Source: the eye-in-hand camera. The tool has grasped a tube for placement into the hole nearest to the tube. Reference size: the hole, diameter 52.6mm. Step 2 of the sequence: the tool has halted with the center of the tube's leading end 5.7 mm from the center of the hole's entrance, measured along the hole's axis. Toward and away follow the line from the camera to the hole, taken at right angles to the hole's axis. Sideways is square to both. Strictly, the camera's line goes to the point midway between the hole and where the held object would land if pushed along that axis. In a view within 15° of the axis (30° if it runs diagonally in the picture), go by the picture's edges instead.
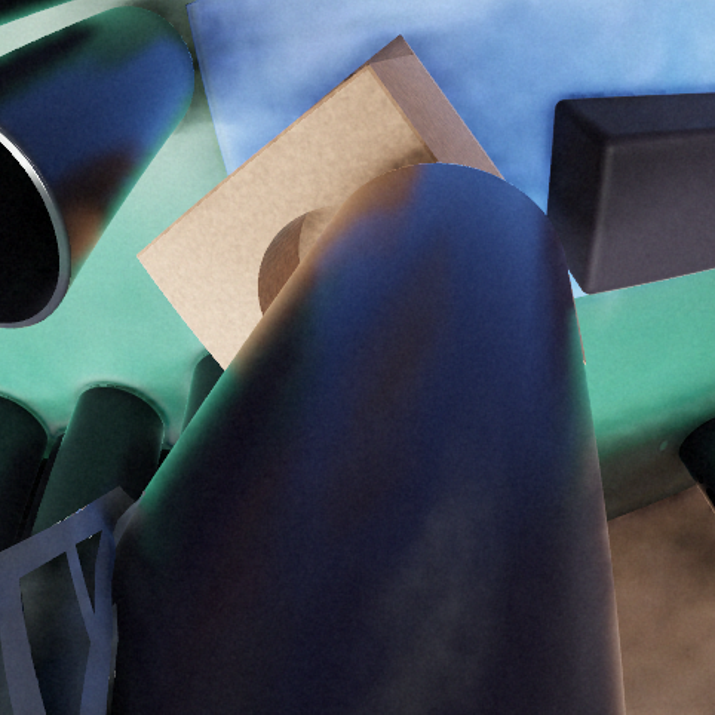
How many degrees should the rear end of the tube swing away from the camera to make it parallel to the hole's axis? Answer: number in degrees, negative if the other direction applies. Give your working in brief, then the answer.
If it were straight, the tube would be seen about 27° from end-on
It's seen about 32° from end-on
Its rear end leans 32 - 27 = 5° away from the camera, so its leading end points towards the camera
=> -5

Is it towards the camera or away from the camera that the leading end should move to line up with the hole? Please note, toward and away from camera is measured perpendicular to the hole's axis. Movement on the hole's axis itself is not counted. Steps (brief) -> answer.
Leading end at (442, 278), hole at (359, 311)
Gap along the axis ≈ 5.7 mm
Pushed straight in, it lands at (445, 267)
Its miss has a component of 75.0 px towards the camera
Scale that way ≈ 3.81 px/mm
Offset = 75.0 / 3.81 = 19.7 mm
=> away

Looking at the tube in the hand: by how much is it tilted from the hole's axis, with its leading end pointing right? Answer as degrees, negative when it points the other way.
-3
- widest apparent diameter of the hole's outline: 222 px
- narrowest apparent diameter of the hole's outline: 184 px
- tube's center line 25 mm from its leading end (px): (425, 352)
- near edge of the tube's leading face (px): (493, 172)
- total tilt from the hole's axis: 5°
